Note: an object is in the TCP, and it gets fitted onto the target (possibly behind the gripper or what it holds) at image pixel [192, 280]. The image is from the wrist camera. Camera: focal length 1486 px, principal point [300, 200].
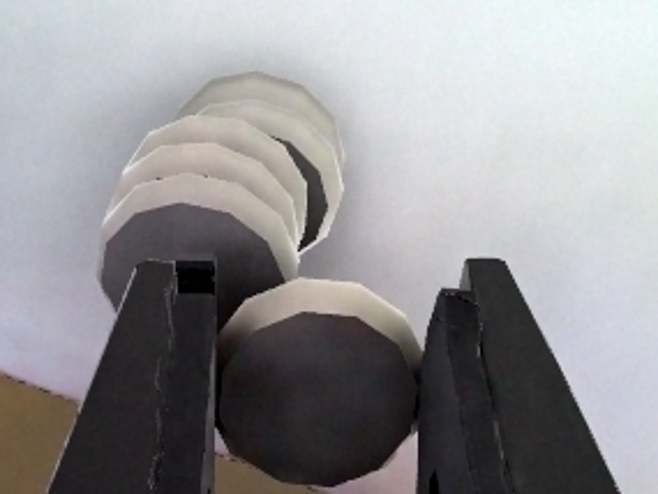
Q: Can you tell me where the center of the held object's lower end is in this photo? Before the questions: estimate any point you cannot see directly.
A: [316, 371]
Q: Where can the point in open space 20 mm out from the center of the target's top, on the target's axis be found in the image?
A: [139, 453]
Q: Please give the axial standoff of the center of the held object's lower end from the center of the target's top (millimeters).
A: 8.0
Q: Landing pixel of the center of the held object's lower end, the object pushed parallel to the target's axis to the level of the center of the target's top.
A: [326, 307]
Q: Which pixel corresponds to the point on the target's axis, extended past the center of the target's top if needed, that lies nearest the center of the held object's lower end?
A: [172, 343]
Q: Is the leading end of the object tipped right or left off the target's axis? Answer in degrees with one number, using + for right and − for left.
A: -5
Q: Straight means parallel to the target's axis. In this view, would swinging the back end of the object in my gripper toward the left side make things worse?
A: No
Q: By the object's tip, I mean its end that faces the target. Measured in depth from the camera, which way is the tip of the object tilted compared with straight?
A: Away from the camera
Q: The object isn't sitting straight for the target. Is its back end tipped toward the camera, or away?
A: Toward
